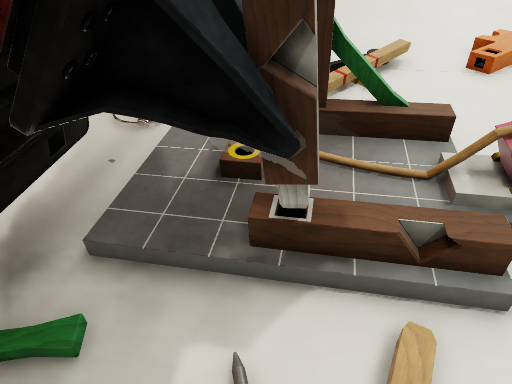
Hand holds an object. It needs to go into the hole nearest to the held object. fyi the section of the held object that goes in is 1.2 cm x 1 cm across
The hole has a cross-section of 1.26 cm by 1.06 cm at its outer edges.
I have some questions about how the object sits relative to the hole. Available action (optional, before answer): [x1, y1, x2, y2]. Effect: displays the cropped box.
[240, 130, 350, 240]
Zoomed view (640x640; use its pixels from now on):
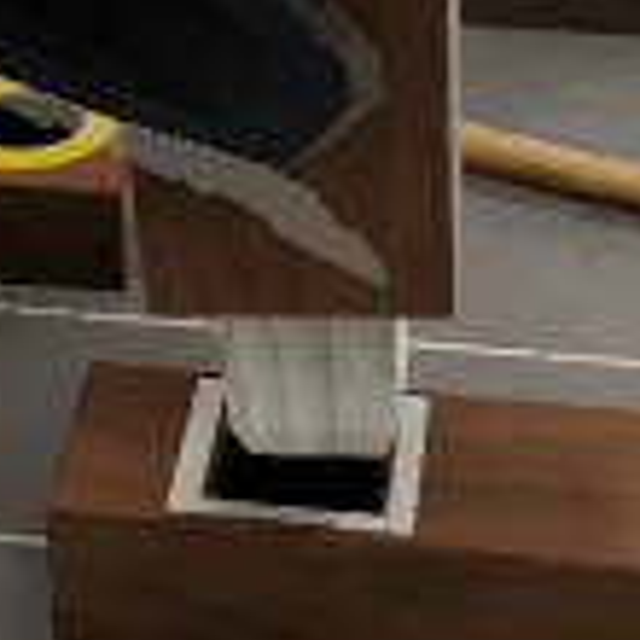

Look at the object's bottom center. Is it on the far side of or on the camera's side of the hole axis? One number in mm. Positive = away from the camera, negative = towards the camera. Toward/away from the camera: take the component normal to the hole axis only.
-3.5

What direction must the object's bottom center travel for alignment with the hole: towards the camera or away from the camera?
Away

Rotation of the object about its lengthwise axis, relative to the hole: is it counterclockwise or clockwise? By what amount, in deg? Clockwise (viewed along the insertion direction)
Counterclockwise, 2°

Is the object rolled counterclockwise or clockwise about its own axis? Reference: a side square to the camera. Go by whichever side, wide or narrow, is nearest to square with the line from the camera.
Clockwise

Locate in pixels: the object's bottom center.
[322, 421]

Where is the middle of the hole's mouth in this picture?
[301, 452]

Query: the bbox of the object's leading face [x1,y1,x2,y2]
[243, 384, 398, 461]

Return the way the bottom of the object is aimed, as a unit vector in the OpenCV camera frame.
[0.12, 0.79, 0.61]

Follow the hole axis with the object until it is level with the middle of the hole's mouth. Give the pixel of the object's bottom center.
[320, 484]

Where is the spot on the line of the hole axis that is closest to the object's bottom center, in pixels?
[302, 390]

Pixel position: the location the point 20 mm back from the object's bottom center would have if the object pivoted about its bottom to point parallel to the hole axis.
[329, 191]
